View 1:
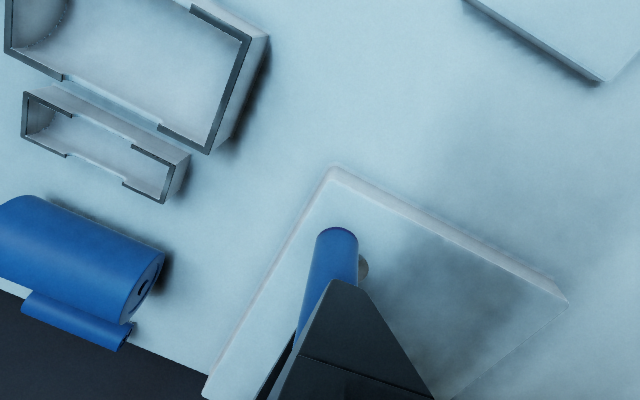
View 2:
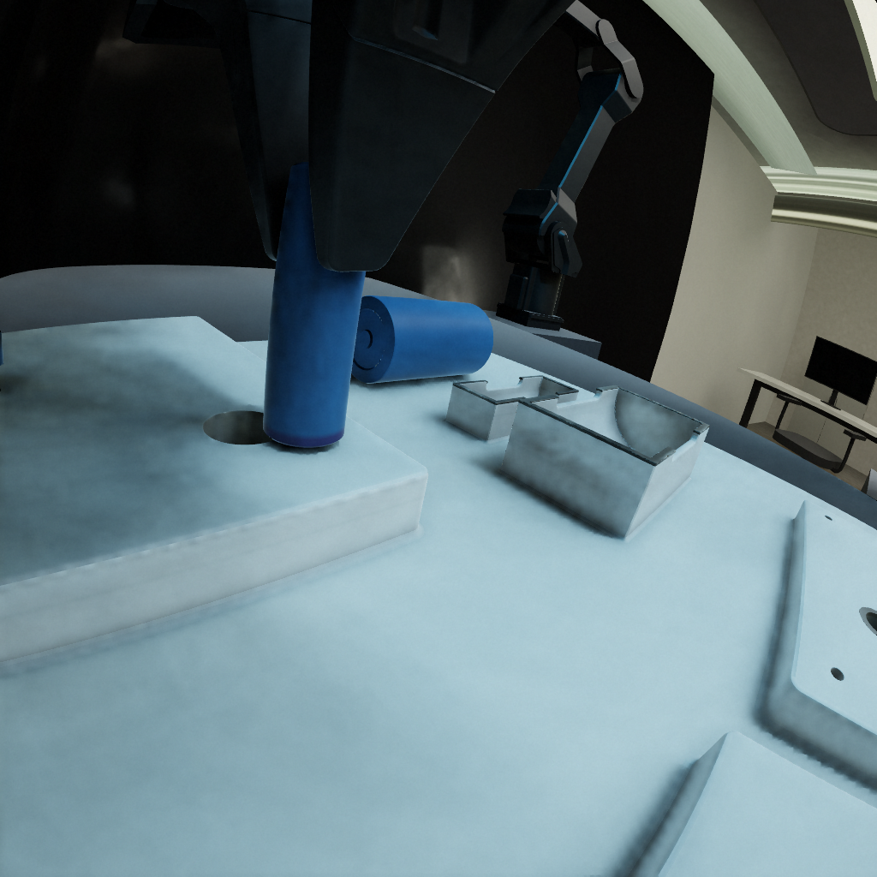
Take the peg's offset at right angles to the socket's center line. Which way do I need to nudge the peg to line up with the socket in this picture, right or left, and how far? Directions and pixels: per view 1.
Right, 4 mm
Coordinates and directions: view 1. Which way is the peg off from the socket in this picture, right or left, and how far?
Left, 4 mm
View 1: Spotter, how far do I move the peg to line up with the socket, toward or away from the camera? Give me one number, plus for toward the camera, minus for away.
-12 mm
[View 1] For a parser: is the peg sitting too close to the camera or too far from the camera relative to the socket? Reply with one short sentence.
It is too close to the camera.
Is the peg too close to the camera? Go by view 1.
Yes.
